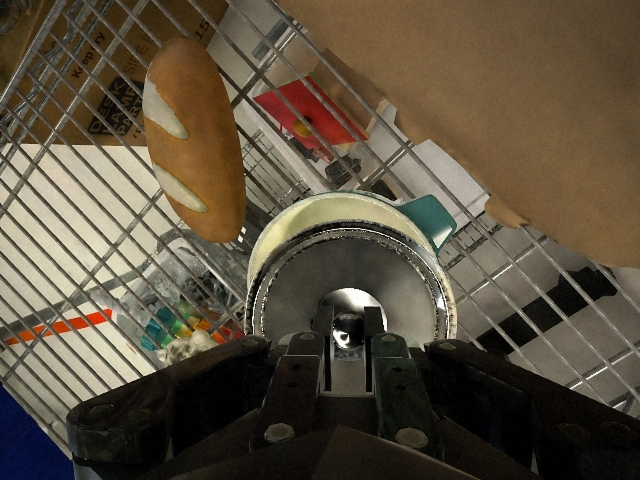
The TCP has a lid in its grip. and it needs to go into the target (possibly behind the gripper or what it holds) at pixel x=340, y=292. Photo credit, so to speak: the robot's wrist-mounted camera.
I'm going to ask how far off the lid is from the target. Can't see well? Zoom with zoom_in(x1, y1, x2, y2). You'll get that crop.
zoom_in(250, 60, 640, 450)
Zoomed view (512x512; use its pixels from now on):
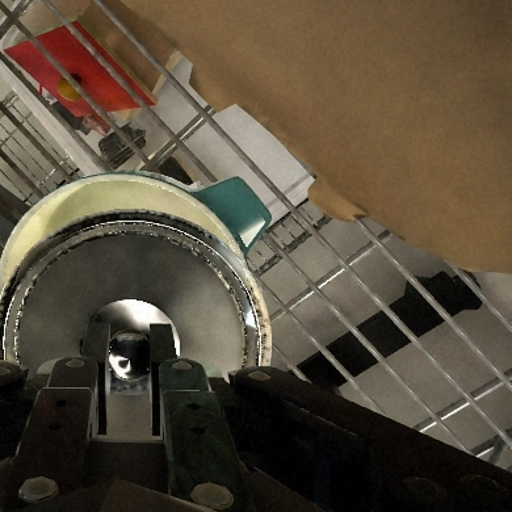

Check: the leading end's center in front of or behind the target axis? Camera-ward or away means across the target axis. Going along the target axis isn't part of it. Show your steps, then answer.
Leading end at [129, 343], target at [118, 304]
Gap along the axis ≈ 57.7 mm
Pushed straight in, it lands at [145, 292]
Its miss has a component of 21.9 px toward the viewer
Scale that way ≈ 1.96 px/mm
Offset = 21.9 / 1.96 = 11.2 mm
Answer: in front

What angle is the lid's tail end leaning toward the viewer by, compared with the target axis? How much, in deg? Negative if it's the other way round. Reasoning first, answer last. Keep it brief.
Leading end at [129, 343]
10 mm back along its center line: [129, 354]
If it were straight, that would be at [125, 356]
The difference has a component of 2.8 px toward the viewer
At about 2.64 px/mm, that's 2.8 / 2.64 = 1.1 mm
Its tail end leans asin(1.1 / 10) = 6° that way, so its leading end points away from the viewer
Answer: +6

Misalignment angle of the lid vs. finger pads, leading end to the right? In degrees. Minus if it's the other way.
-1

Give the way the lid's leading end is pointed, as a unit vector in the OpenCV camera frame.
[0.06, -0.16, 0.98]

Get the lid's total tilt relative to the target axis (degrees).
9
